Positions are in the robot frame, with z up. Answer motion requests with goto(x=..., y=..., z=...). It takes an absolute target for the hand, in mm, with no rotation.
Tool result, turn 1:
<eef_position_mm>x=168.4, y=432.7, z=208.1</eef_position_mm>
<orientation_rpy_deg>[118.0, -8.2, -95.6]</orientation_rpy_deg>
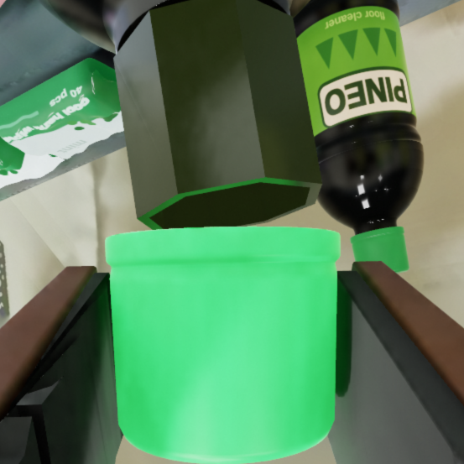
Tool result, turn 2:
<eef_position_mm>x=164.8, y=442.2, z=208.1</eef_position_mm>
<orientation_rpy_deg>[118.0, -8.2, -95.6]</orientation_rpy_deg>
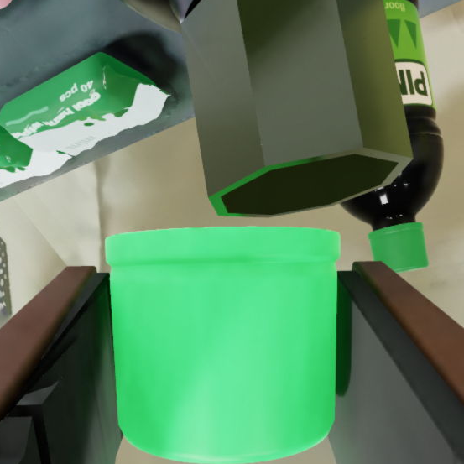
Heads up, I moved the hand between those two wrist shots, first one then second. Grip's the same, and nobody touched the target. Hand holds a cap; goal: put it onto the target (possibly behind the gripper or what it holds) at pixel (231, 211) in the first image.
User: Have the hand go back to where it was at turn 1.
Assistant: goto(x=168.4, y=432.7, z=208.1)
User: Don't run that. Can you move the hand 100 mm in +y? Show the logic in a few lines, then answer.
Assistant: Now at x=164.8, y=442.2, z=208.1
Move by x=0.0, y=100.0, z=0.0
x: 164.8 + 0.0 = 164.8
y: 442.2 + 100.0 = 542.2
z: 208.1 + 0.0 = 208.1
=> goto(x=164.8, y=542.2, z=208.1)
